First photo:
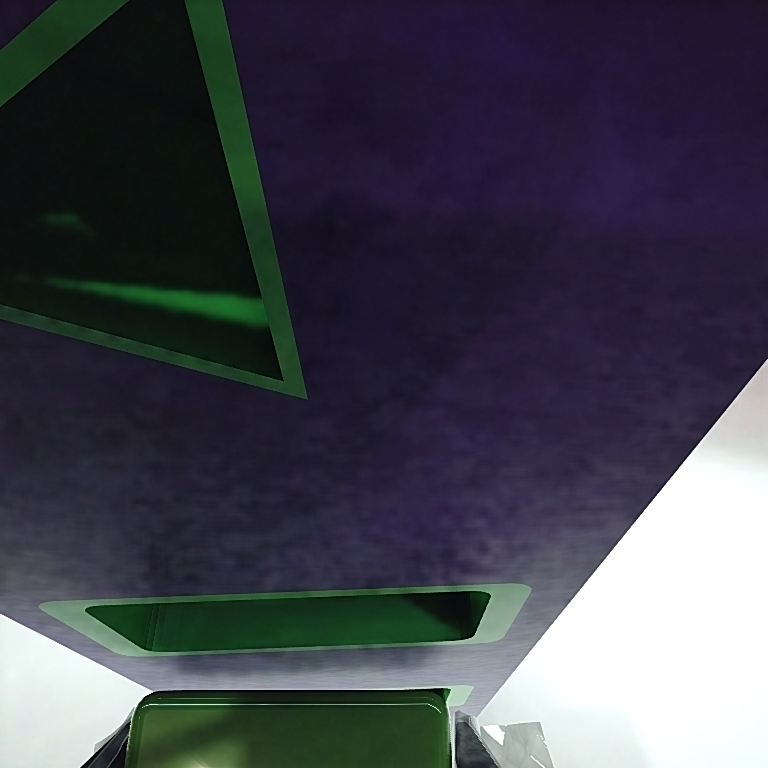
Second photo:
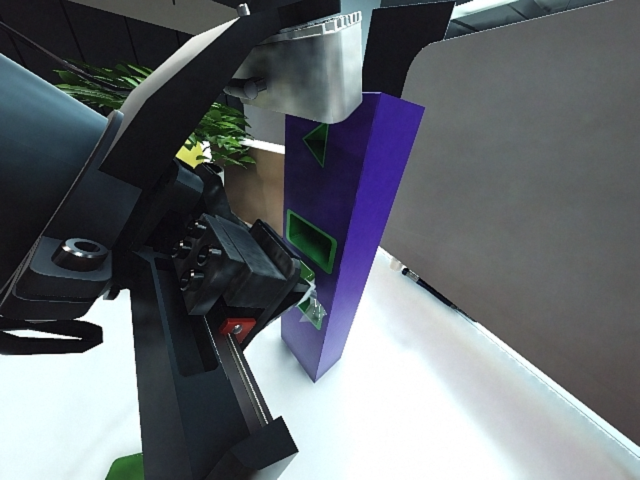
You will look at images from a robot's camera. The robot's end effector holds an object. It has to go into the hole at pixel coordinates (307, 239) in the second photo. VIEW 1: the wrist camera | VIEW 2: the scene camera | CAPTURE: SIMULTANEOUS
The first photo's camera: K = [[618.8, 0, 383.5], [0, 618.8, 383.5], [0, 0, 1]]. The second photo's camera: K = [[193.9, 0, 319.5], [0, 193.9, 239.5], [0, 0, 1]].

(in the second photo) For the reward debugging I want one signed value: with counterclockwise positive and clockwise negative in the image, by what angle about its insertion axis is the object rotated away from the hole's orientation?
-3°

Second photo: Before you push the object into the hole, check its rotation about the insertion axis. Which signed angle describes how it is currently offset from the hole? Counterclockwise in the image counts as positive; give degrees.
-3°

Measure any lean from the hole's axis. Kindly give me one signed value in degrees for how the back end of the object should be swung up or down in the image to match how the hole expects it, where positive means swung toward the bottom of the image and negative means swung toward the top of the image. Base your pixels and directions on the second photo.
-5°

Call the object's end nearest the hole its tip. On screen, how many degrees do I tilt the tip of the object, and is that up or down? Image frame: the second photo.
5°, down

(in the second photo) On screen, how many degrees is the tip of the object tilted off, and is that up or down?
5°, up

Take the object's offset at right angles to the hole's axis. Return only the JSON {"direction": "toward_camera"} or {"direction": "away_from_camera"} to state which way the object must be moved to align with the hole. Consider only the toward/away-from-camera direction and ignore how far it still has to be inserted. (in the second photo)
{"direction": "toward_camera"}

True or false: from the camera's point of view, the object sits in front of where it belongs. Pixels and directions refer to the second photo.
False

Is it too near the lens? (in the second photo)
No

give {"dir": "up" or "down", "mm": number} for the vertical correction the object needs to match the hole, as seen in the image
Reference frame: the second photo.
{"dir": "up", "mm": 14.9}

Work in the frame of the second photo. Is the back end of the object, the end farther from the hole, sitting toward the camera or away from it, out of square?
Away from it
